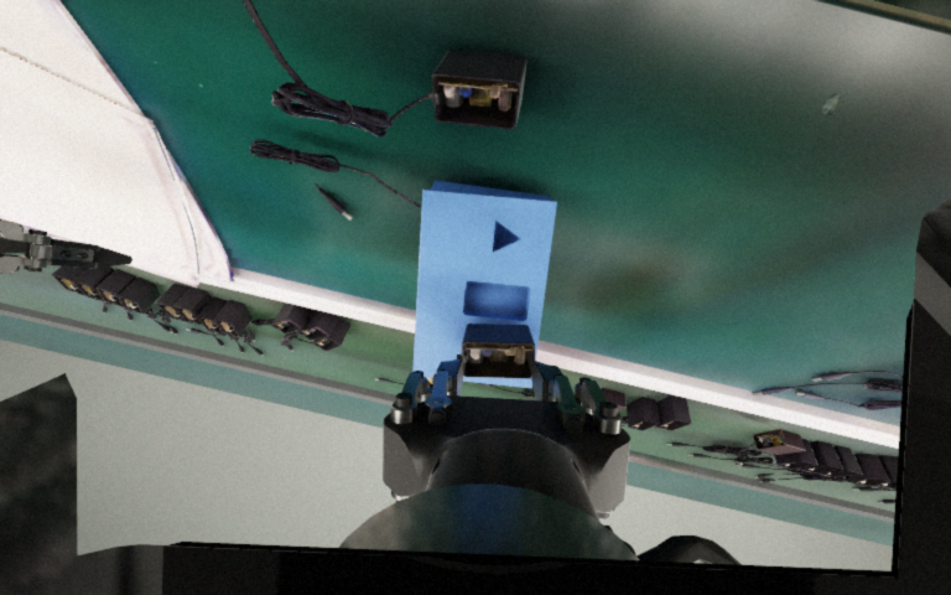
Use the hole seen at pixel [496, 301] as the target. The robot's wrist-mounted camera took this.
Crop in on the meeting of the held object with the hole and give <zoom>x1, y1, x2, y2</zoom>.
<zoom>400, 250, 560, 410</zoom>
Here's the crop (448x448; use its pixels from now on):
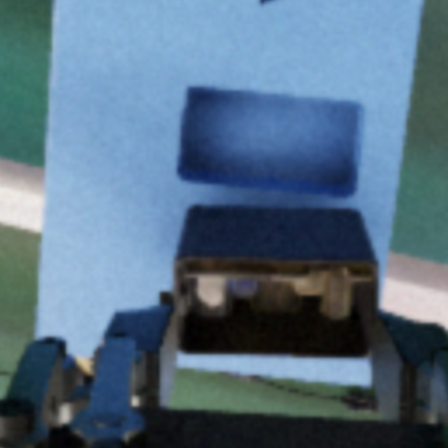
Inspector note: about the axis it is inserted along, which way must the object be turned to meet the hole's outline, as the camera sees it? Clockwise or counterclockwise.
clockwise
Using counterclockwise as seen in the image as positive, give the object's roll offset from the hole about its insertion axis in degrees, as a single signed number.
4.6
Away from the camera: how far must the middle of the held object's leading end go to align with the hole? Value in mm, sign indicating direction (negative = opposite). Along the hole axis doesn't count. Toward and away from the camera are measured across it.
-30.1
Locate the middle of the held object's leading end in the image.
(272, 249)
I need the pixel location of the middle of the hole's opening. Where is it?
(270, 142)
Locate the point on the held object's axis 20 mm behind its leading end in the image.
(273, 276)
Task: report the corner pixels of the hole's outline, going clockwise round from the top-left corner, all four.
(184, 85), (367, 102), (355, 198), (176, 180)
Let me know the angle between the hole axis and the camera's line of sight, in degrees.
12.0
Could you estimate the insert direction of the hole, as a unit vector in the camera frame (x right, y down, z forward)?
[0.05, -0.20, 0.98]
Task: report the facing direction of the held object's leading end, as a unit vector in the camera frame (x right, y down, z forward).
[0.05, -0.23, 0.97]
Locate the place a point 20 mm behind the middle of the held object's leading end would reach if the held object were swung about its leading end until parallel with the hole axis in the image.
(274, 273)
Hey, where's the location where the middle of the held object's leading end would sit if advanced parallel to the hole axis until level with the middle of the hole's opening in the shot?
(272, 244)
